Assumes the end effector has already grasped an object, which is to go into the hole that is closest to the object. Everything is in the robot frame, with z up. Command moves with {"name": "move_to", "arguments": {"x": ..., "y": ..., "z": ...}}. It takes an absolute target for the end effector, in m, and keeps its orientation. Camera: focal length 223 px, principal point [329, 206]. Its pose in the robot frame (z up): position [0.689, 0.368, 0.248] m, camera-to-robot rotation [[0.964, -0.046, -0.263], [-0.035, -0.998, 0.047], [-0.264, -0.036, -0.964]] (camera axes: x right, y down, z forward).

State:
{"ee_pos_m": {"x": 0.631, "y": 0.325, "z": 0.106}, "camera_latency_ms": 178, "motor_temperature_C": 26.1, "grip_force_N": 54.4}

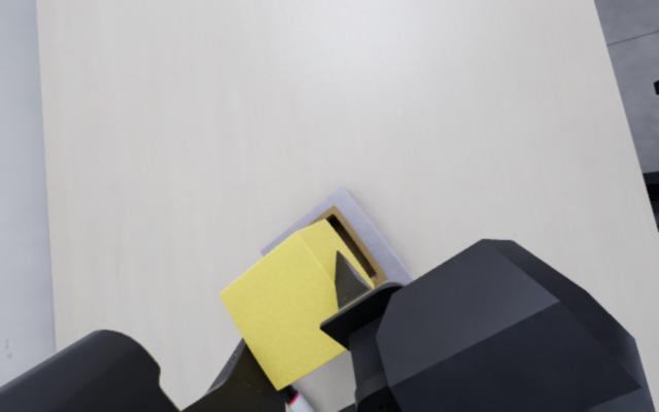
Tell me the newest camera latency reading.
178 ms
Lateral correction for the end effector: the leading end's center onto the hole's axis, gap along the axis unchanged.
{"name": "move_to", "arguments": {"x": 0.632, "y": 0.328, "z": 0.106}}
